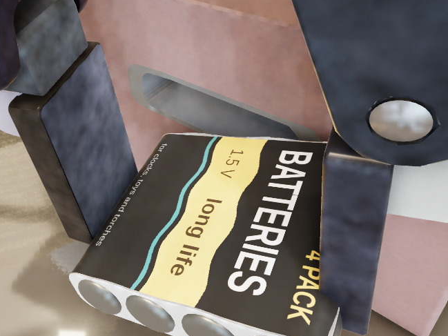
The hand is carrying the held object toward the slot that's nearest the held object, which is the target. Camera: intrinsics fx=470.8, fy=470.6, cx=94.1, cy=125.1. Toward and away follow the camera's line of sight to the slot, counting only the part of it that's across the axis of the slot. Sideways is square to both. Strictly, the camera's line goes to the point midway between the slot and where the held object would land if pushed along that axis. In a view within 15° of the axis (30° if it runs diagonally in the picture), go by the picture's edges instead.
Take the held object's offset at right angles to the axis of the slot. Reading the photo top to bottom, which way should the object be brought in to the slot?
Toward the top
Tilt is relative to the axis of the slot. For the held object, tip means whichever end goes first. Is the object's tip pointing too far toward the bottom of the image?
No
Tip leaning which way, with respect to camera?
Away from the camera.
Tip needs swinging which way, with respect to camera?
Toward the camera.
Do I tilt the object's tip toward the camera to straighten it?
Yes.
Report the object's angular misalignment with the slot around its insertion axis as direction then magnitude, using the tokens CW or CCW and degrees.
CCW 13
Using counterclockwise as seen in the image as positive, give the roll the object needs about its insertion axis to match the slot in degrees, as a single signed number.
-13
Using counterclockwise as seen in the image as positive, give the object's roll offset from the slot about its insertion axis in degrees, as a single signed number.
13
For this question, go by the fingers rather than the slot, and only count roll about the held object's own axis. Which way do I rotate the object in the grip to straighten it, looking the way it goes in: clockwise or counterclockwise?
clockwise
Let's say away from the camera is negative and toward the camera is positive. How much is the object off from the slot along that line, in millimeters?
+10.7 mm
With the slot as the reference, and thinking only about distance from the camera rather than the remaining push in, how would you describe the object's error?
Closer to the camera than the target
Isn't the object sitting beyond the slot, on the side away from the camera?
No
